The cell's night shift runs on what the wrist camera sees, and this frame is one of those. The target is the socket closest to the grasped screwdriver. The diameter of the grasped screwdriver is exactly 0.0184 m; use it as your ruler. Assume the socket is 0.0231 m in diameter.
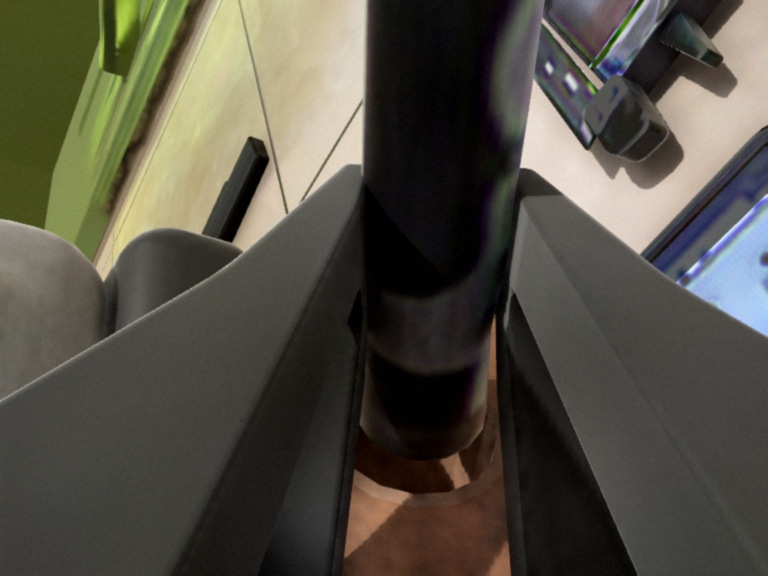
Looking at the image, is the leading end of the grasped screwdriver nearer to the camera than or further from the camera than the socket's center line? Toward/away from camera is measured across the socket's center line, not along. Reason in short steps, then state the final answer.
Leading end at (420, 411), socket at (414, 429)
Gap along the axis ≈ 2.5 mm
Pushed straight in, it lands at (418, 424)
Its miss has a component of 6.2 px further from the camera
Scale that way ≈ 4.82 px/mm
Offset = 6.2 / 4.82 = 1.3 mm
Answer: further

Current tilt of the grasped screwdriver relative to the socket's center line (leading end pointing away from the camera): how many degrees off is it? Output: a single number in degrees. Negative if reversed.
+10

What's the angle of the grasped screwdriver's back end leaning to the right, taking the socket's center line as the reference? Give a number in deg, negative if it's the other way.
-3

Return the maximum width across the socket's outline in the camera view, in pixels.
162 px

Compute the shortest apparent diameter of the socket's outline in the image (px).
114 px

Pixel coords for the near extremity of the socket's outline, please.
(404, 492)

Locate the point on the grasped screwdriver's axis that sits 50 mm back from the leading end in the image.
(446, 88)

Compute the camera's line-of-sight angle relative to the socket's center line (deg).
46 degrees

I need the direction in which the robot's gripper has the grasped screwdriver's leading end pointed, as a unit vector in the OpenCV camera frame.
[-0.01, 0.74, 0.67]

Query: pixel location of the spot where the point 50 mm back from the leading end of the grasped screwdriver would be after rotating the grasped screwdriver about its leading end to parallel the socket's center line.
(477, 60)

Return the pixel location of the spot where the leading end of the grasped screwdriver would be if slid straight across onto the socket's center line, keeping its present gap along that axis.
(416, 417)
